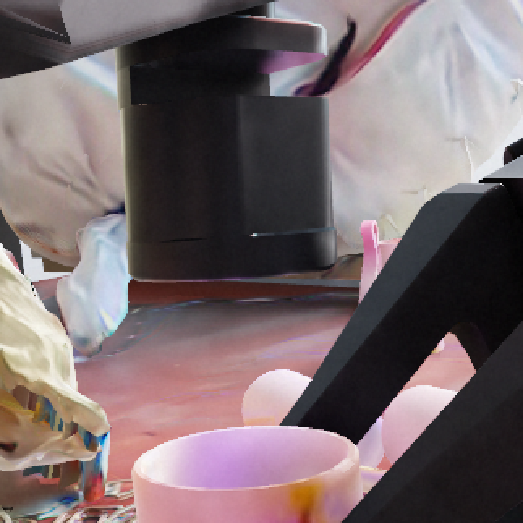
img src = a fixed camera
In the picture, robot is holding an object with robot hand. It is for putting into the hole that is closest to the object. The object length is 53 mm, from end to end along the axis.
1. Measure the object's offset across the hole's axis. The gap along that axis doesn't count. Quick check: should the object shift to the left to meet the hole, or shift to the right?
It should shift to the left.
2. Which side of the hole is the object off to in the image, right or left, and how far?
Right, 1 mm
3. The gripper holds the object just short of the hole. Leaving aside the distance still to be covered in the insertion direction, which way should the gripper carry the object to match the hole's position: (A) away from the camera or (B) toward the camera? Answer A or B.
A
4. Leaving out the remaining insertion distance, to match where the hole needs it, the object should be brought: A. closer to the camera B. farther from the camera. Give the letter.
B
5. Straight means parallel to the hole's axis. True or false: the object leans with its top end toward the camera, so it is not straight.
False
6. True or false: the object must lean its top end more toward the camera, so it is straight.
True
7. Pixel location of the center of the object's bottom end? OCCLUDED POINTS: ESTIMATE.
(231, 273)
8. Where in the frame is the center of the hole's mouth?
(243, 455)
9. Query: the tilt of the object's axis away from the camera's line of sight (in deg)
87
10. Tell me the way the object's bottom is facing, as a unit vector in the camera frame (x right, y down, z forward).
[0.07, 0.99, 0.10]
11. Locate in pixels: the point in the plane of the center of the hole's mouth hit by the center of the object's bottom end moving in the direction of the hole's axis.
(250, 459)
